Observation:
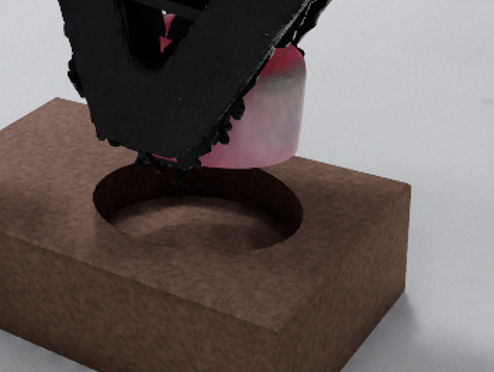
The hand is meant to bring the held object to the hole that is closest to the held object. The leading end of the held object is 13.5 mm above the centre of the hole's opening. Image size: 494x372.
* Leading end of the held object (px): (194, 125)
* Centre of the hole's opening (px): (197, 199)
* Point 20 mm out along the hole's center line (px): (193, 88)
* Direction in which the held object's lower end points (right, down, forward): [0.00, 0.92, 0.40]
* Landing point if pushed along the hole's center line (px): (197, 198)
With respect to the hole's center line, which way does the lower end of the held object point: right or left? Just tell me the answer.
Left
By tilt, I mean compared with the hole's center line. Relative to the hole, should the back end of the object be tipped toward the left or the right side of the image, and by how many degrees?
Toward the left side, 5 degrees
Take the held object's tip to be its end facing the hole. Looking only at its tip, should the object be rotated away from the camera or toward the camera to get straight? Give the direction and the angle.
Away from the camera, 2°
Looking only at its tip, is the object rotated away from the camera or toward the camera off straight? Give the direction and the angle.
Toward the camera, 2°
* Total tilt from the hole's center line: 6 degrees
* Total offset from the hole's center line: 0.04 cm
